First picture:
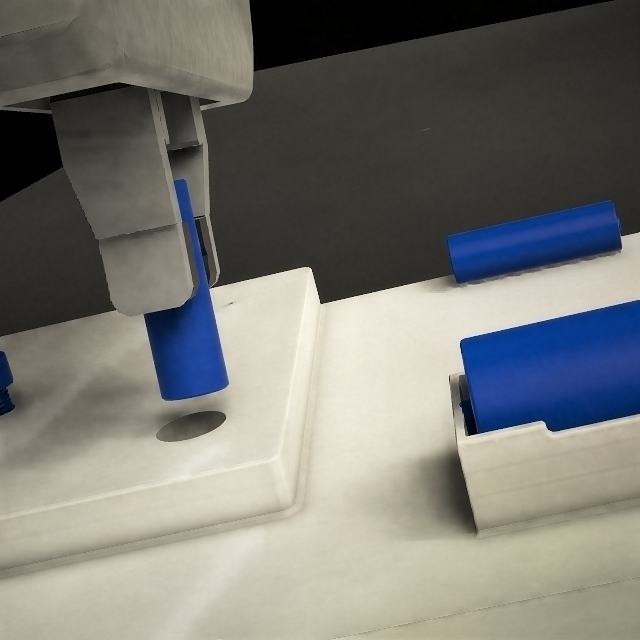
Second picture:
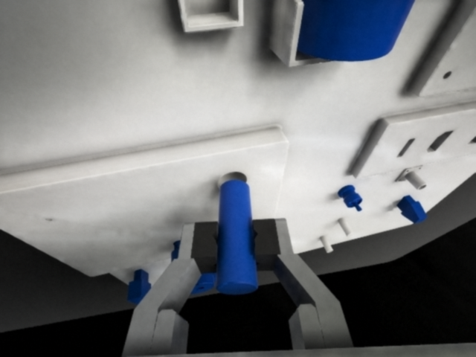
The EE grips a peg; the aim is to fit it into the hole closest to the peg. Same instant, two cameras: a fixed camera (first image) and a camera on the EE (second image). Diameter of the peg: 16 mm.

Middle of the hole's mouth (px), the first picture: (190, 425)
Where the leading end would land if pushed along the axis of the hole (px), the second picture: (231, 178)
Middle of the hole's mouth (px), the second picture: (232, 182)
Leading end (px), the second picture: (234, 189)
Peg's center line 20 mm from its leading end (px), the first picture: (177, 308)
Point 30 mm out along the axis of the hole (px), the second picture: (245, 229)
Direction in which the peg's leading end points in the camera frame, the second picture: [-0.03, -0.74, 0.67]
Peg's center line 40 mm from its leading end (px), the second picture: (236, 265)
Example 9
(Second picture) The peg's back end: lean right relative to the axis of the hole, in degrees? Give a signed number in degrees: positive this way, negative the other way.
-11
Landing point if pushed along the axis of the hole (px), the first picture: (204, 422)
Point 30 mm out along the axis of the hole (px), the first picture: (156, 306)
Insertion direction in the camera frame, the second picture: [-0.23, -0.73, 0.64]
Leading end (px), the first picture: (196, 392)
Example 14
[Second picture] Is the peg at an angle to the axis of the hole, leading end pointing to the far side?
Yes
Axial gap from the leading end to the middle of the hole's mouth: 7.6 mm
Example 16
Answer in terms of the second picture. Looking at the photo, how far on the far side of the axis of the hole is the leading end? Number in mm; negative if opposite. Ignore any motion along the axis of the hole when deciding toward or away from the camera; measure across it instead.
-3.3
